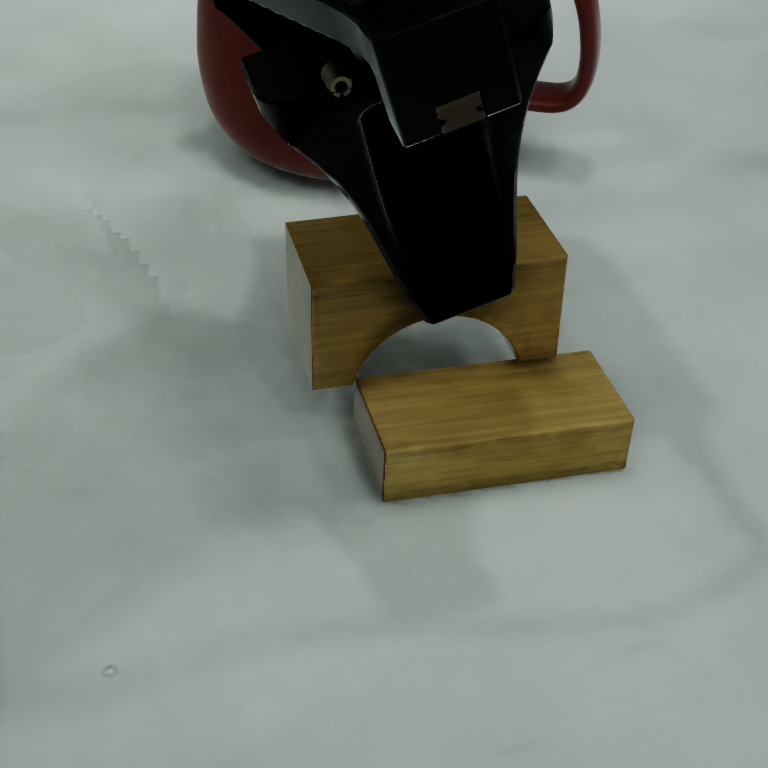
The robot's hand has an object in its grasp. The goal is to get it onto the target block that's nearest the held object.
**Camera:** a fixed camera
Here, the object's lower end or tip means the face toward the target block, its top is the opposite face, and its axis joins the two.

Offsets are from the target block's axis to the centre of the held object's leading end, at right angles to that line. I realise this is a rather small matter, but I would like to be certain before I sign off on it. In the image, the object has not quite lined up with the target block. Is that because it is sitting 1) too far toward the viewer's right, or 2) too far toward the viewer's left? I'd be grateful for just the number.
2
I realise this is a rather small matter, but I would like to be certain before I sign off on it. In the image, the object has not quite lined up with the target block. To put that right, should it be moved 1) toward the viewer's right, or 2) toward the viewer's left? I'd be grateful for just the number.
1
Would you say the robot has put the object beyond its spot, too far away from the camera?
Yes
